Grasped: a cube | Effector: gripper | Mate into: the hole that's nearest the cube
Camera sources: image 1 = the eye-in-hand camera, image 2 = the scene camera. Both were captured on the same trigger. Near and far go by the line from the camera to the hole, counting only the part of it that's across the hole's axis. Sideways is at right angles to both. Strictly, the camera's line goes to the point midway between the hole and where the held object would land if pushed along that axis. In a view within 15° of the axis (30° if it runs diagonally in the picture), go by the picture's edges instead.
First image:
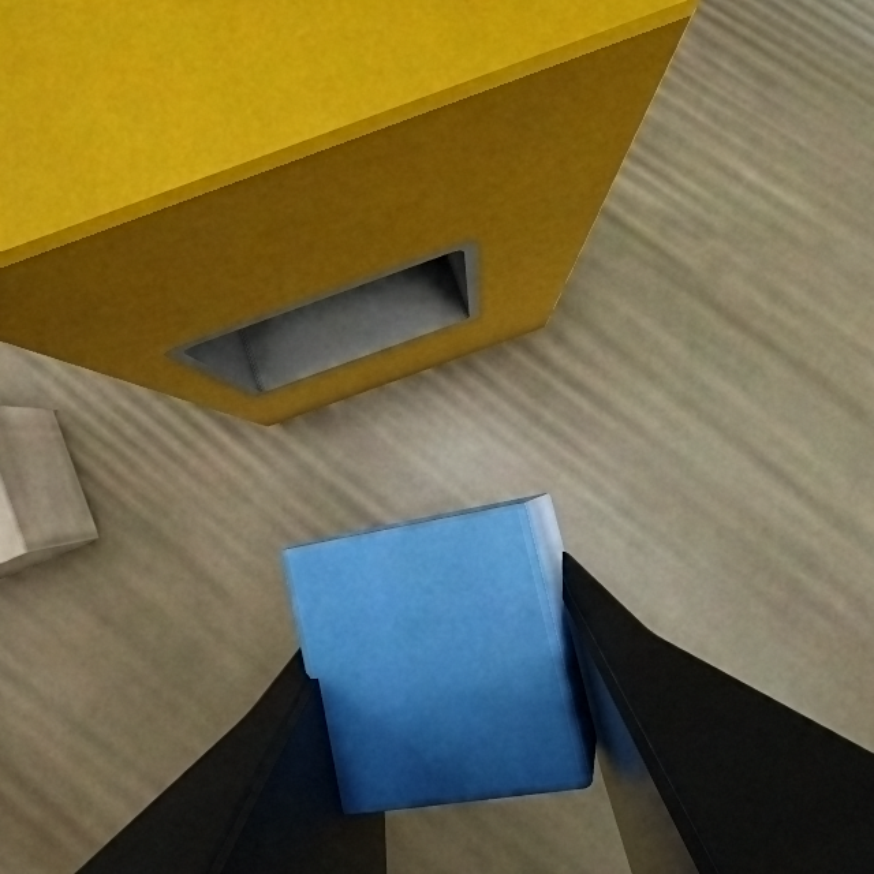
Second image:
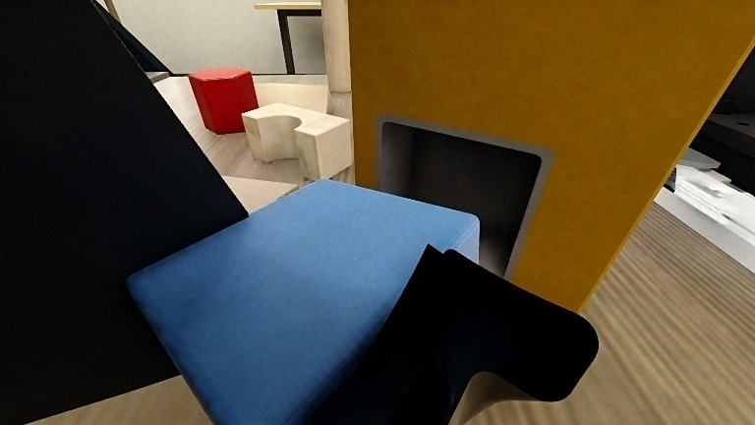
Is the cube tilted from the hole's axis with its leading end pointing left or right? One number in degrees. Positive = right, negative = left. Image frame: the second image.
7.7

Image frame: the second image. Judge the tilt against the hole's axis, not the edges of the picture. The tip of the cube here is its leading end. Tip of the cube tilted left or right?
Right

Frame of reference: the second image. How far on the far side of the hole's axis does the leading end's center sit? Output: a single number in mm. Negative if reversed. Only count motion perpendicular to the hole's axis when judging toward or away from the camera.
-4.3

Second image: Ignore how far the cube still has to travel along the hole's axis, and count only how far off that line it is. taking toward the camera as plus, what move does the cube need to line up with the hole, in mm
-4.3 mm

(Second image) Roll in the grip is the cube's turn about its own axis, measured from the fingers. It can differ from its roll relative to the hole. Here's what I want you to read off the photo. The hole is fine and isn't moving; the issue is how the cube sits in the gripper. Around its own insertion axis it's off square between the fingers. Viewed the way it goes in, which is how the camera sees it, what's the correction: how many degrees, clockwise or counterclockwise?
7.5 degrees clockwise

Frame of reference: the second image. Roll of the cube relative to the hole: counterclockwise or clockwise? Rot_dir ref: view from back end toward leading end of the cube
Counterclockwise

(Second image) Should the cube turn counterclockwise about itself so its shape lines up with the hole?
No

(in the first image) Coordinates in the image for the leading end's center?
[428, 517]

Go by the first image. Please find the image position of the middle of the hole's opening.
[348, 331]

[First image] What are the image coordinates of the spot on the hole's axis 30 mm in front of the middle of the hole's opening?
[420, 536]

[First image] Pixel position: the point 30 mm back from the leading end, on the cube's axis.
[475, 752]

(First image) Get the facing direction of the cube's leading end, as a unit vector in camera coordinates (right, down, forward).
[-0.20, -0.98, 0.10]

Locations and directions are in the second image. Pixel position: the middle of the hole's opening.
[443, 202]

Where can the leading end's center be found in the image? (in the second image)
[395, 267]

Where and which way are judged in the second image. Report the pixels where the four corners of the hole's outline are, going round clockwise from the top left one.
[381, 119], [547, 156], [502, 280], [379, 230]

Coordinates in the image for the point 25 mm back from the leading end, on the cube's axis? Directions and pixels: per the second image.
[263, 385]

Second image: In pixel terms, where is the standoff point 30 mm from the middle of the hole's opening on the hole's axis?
[377, 284]

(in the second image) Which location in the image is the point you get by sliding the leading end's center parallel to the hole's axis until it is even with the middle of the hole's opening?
[455, 192]

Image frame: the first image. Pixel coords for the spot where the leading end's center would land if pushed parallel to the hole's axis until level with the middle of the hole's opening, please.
[359, 320]
